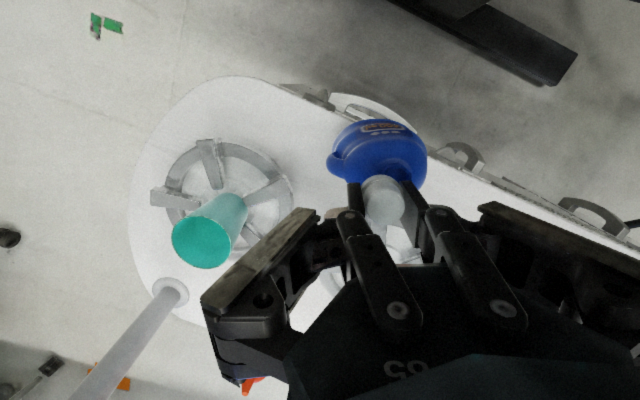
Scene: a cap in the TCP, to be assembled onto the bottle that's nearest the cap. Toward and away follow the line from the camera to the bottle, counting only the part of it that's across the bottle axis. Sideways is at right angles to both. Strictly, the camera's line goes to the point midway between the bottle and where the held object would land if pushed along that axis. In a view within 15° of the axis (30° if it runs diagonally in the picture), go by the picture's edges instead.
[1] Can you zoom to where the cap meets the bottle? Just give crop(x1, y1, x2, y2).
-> crop(330, 140, 440, 250)
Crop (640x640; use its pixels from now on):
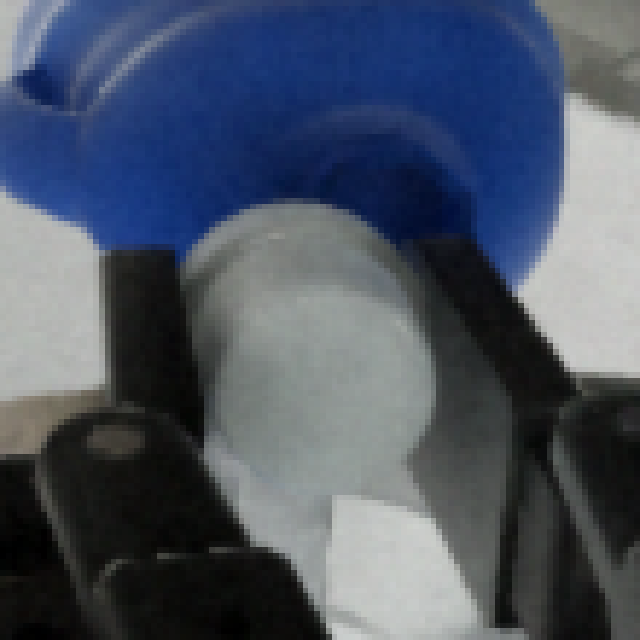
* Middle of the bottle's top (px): (383, 242)

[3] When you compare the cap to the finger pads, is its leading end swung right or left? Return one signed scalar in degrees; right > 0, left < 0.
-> +2
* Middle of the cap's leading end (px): (288, 324)
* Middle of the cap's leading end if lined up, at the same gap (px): (400, 270)

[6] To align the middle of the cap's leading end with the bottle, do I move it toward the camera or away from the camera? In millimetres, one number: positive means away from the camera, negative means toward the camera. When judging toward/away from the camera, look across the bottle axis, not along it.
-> 0.0

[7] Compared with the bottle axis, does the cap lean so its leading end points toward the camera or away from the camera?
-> Away

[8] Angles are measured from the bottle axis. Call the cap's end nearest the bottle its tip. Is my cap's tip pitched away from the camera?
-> Yes.
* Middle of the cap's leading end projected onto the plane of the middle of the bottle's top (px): (276, 294)
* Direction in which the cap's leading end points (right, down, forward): [0.06, -0.26, 0.96]

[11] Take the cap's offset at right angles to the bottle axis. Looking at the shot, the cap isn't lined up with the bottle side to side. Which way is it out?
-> Left

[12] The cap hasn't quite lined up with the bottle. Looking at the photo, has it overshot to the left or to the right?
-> It has overshot to the left.
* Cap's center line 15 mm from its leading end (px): (309, 366)
